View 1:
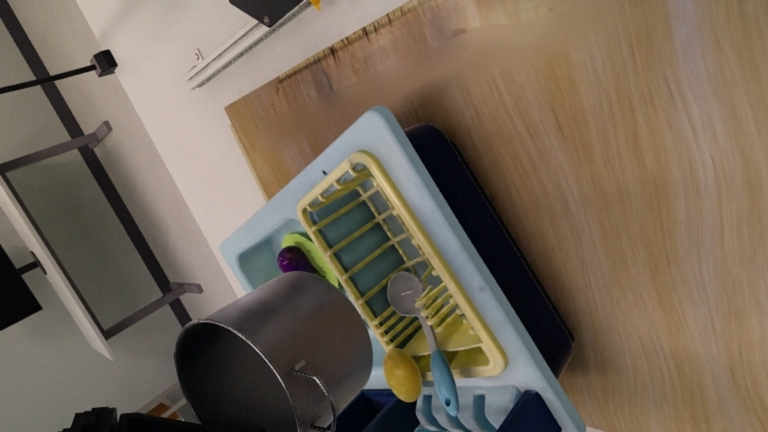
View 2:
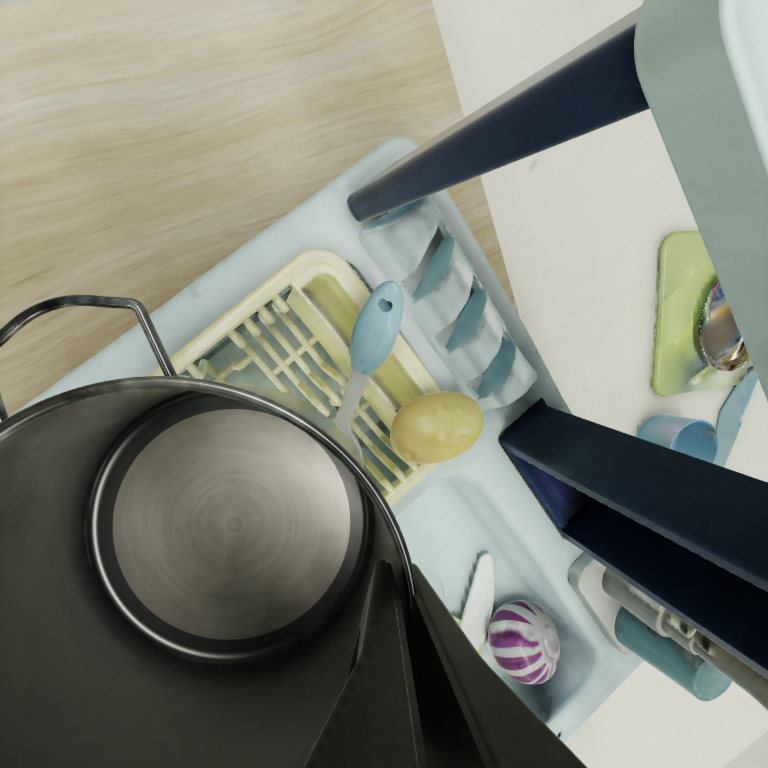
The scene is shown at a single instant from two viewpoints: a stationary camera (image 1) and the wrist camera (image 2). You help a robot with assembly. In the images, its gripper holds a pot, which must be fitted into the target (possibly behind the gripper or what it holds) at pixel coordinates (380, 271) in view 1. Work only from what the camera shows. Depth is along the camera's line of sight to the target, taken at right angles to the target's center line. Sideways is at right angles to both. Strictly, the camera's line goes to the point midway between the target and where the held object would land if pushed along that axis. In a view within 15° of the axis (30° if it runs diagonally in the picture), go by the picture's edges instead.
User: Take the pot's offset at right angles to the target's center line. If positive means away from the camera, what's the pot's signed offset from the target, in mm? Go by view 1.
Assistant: -17.1 mm
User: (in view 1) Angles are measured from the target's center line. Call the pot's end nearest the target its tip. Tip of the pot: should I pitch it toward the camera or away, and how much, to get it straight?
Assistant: Toward, 16.1°
